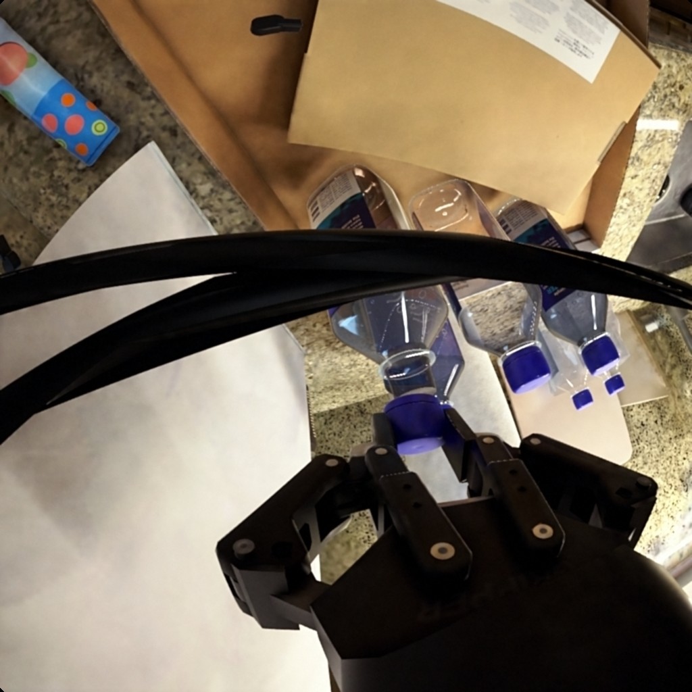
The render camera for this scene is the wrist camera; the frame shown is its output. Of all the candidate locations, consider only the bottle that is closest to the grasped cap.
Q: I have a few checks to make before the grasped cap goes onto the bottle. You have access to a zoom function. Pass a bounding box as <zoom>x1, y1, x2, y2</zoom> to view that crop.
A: <zoom>360, 350, 460, 450</zoom>
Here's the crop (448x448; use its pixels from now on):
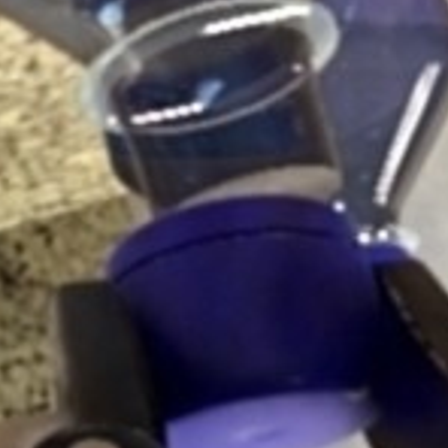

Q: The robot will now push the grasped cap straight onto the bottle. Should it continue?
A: No. Tilt the grasped cap's back end 6 degrees right and 7 degrees to the far side, pivoting on its leading end. Move the grasped cap 3.5 mm right and 6.2 mm to the far side. Then slide it straight on.

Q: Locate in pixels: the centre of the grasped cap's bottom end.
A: (230, 250)

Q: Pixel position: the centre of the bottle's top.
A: (250, 208)

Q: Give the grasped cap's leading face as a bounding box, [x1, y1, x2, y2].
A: [101, 190, 357, 301]

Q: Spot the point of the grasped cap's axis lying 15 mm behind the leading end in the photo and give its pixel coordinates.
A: (249, 374)

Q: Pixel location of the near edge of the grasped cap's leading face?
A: (215, 196)

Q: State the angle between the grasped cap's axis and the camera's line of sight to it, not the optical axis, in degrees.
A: 67 degrees

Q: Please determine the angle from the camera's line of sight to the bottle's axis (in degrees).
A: 72 degrees

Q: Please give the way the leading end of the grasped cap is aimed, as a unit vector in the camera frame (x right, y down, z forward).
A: [-0.05, -0.82, 0.57]

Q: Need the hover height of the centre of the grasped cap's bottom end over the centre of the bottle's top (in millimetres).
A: 6.0 mm

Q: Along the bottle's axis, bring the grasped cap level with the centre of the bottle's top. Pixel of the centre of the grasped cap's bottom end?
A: (216, 201)
